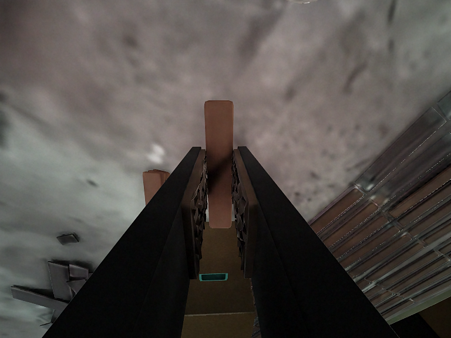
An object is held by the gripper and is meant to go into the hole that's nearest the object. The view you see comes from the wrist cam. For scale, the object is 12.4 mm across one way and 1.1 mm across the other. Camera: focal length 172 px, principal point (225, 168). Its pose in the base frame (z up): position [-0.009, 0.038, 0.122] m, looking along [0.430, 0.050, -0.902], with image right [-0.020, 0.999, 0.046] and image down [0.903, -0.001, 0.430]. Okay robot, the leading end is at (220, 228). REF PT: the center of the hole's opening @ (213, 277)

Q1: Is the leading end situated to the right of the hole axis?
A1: Yes

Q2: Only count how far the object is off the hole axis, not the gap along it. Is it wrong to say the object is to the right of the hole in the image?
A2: No

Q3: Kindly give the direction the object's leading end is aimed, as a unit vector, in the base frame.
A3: [1.00, 0.02, 0.07]
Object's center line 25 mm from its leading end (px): (219, 187)
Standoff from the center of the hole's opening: 33.2 mm
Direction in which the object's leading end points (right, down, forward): [0.00, 0.93, 0.37]

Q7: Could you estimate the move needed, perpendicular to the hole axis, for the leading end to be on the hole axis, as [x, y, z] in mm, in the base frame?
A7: [0.0, -4.0, 5.9]

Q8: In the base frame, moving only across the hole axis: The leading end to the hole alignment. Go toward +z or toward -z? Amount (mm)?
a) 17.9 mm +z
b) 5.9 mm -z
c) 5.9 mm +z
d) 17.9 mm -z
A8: c
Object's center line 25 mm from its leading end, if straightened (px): (220, 189)

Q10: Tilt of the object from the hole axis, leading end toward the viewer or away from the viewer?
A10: Toward

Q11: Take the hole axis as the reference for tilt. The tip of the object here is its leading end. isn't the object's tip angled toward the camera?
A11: yes
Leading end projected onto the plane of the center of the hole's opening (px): (219, 267)

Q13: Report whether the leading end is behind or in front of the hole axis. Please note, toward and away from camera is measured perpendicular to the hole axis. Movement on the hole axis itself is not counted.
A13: Behind

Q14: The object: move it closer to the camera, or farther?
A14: Closer
